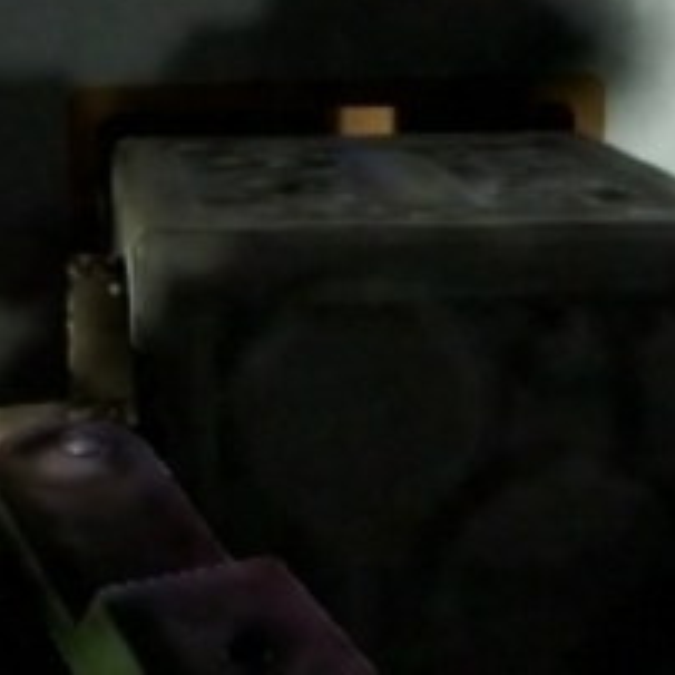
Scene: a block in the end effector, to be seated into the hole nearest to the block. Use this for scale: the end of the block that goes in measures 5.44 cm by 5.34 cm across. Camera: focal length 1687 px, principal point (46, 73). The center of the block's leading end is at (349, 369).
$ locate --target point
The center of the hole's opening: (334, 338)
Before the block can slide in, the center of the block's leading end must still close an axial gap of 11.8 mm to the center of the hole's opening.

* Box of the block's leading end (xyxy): [111, 129, 588, 602]
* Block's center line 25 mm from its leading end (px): (392, 441)
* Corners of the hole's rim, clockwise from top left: (95, 114), (575, 101), (564, 553), (110, 559)
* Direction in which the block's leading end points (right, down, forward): [0.01, -0.11, 0.99]
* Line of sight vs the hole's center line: 21.3 degrees
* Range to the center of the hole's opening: 20.9 cm
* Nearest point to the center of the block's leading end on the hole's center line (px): (347, 374)
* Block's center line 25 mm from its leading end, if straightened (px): (381, 463)
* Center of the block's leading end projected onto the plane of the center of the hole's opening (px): (336, 333)
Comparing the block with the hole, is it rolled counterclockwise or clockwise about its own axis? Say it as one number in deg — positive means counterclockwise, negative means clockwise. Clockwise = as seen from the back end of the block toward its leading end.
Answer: -1.1
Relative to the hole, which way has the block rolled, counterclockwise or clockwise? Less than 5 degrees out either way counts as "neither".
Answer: neither
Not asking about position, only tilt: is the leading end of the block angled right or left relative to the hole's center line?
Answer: Left
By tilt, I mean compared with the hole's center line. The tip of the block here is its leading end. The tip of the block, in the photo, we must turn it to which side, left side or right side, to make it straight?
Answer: right
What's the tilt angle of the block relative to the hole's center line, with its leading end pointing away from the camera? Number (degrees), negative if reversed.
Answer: 4.1
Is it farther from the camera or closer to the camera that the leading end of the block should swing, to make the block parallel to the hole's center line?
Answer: Closer
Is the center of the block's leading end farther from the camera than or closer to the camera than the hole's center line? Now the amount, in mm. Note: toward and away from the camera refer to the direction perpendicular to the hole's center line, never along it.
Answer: 1 mm closer
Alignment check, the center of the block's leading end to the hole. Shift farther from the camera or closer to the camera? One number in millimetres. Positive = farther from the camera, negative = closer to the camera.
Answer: 1
